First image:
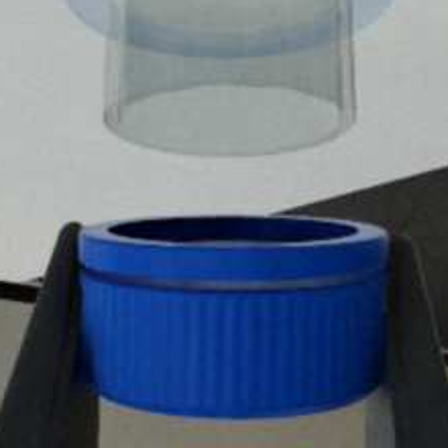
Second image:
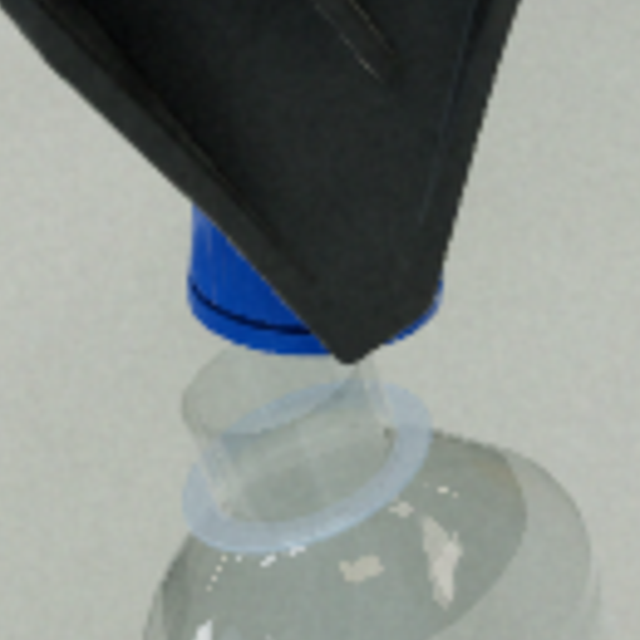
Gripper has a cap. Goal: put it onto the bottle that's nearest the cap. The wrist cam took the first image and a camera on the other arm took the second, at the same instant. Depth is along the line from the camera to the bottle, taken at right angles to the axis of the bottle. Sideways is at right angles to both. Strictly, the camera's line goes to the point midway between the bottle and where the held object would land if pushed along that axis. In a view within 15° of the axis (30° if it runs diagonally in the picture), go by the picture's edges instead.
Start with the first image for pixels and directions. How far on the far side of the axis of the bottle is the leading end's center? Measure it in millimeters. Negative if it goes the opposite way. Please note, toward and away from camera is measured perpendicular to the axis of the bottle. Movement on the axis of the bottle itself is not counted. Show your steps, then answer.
The first image: leading end at [232, 228], bottle at [228, 121]
The second image: leading end at [314, 294], bottle at [274, 378]
Let g be the gap along the axis, d the offset away from the first image's camera, and s the offset to the right in the first image
s ≈ 0.3 mm
In the first image it looks 10.5 mm out along the axis: 0.95 g + 0.31 d = 10.5
In the second image it looks 7.8 mm across the axis (right is positive): 1.0 d + 0.03 s = 7.8
Solving: g = 8.5 mm, d = 7.8 mm
Answer: 7.8
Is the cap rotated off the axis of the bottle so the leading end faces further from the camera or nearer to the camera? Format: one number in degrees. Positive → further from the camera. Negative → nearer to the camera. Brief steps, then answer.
If it were straight, the cap would be seen about 77° from end-on
It's seen about 96° from end-on
Its rear end leans 96 - 77 = 19° further from the camera, so its leading end points nearer to the camera
Answer: -19
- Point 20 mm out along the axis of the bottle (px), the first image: [230, 334]
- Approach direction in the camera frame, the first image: [0.01, -0.95, 0.31]
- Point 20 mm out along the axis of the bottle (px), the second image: [224, 239]
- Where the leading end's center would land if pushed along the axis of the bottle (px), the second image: [335, 352]
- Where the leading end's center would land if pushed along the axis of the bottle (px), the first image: [231, 145]
